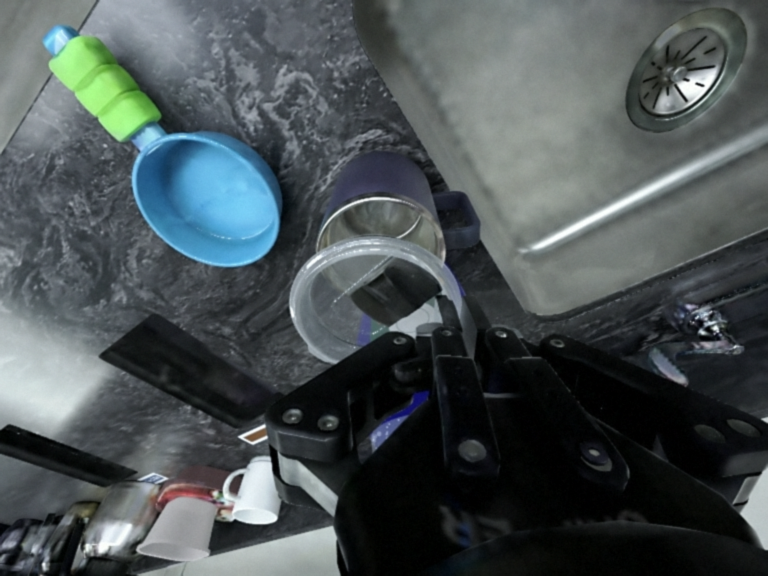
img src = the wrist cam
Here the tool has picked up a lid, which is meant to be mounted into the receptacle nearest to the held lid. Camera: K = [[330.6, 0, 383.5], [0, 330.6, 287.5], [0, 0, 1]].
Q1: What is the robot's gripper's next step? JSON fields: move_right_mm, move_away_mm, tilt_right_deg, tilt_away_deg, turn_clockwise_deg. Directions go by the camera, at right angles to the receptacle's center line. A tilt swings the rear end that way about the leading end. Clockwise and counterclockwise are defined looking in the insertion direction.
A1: {"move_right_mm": 1.8, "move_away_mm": 8.8, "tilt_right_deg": 0, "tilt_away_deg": 2, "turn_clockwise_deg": 0}
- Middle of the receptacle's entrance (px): (380, 258)
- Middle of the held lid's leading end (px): (376, 296)
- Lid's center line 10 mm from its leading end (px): (375, 308)
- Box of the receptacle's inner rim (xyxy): [321, 202, 441, 303]
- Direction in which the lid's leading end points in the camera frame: [0.01, -0.60, 0.80]
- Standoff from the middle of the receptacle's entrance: 5.16 cm
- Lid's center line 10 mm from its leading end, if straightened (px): (375, 308)
